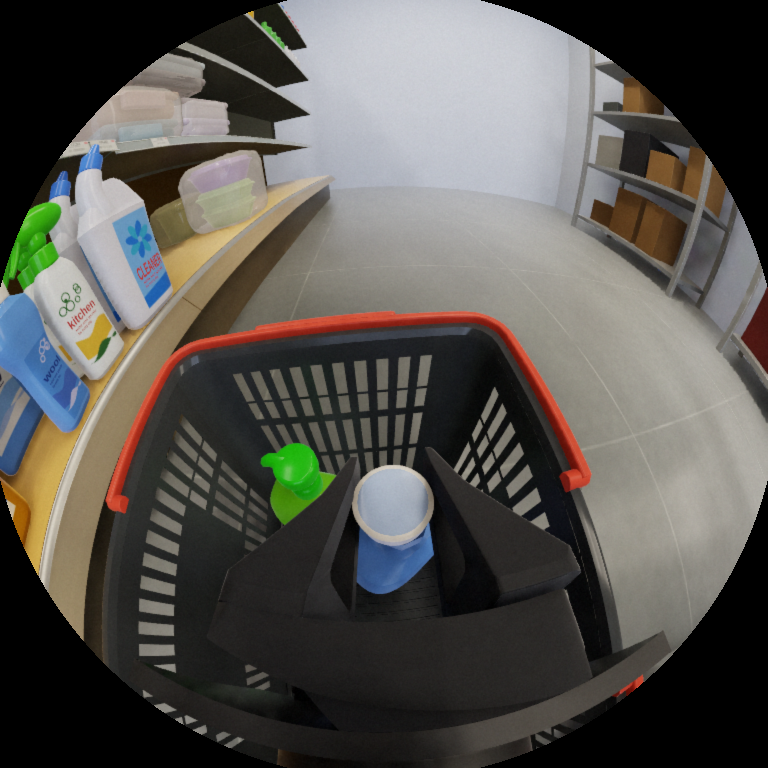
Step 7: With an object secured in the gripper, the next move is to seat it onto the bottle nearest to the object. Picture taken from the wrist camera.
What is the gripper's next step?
Tilt the object's upper end 5° toward the top of the picture, pivoting on its bottom. Shift the object 4 mm to the right and 2 mm toward the bottom of the picture. Then slide it straight on.
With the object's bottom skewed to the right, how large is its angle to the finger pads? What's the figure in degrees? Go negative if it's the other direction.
1
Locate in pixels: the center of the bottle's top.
(402, 518)
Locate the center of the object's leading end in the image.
(393, 512)
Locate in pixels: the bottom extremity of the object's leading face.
(394, 545)
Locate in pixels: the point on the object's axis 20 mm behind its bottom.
(392, 502)
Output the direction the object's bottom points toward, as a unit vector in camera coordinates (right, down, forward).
[0.04, 0.62, 0.79]
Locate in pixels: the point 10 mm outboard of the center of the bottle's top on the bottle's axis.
(402, 512)
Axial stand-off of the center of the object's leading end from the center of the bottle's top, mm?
Can't tell exactly when looking along the axis: roughly 0 to 10 mm. A look from the side would settle it.
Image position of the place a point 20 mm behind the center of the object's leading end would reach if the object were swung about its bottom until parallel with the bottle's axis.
(394, 497)
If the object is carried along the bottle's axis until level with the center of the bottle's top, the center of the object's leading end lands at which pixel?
(393, 514)
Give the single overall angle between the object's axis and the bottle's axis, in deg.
5°
